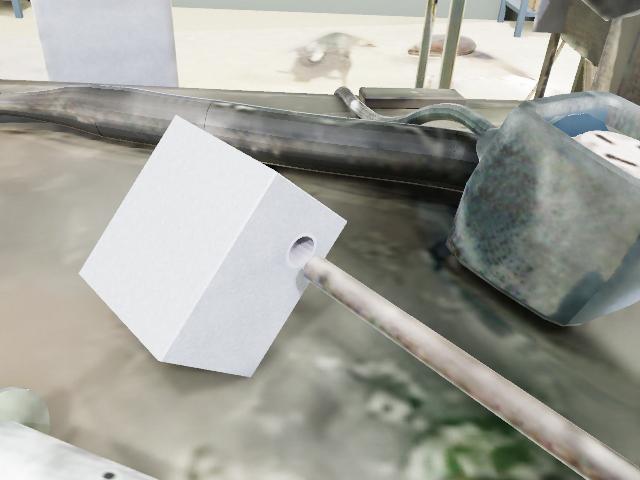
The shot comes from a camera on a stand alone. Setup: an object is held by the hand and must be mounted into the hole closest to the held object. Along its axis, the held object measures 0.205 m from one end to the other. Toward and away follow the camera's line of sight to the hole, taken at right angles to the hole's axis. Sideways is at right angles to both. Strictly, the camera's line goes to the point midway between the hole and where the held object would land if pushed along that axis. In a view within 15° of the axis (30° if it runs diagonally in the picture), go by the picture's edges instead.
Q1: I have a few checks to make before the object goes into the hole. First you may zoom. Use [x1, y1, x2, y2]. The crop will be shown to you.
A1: [250, 200, 380, 330]
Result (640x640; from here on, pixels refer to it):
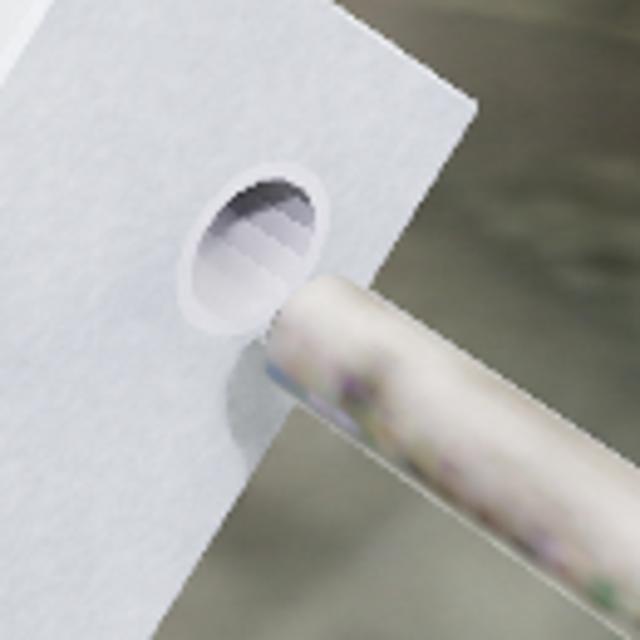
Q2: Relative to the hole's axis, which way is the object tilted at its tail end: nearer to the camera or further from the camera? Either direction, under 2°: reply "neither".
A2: neither
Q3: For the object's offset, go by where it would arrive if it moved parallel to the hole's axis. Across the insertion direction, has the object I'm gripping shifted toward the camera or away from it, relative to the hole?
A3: It has shifted toward the camera.
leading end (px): (303, 325)
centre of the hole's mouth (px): (254, 249)
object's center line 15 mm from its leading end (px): (501, 461)
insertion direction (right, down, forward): [-0.68, -0.43, 0.59]
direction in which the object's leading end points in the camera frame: [-0.68, -0.44, 0.59]
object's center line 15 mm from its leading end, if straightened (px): (500, 460)
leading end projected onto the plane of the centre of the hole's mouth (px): (201, 256)
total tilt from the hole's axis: 1°
